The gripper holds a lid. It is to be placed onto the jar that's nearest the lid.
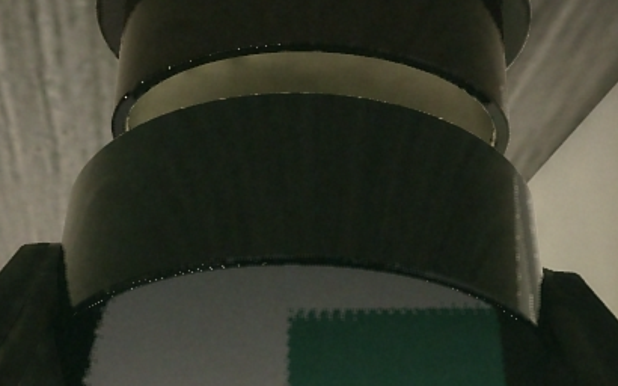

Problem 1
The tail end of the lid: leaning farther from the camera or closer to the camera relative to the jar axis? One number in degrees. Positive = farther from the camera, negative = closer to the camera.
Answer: -9
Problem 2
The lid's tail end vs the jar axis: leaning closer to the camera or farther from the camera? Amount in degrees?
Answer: closer, 9°
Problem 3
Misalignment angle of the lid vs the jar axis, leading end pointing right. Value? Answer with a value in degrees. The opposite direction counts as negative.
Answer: 0
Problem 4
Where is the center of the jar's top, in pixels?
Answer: (311, 145)
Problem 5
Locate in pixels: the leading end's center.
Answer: (303, 231)
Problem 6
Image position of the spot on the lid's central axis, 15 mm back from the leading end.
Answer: (299, 376)
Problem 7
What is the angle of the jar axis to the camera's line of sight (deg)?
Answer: 64°
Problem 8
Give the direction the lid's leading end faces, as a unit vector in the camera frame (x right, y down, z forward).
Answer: [0.00, -0.79, 0.61]
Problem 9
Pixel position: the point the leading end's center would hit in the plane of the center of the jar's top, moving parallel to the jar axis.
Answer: (305, 147)
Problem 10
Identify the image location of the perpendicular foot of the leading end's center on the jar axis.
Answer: (309, 229)
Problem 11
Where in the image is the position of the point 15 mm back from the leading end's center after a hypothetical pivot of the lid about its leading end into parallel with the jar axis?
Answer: (298, 385)
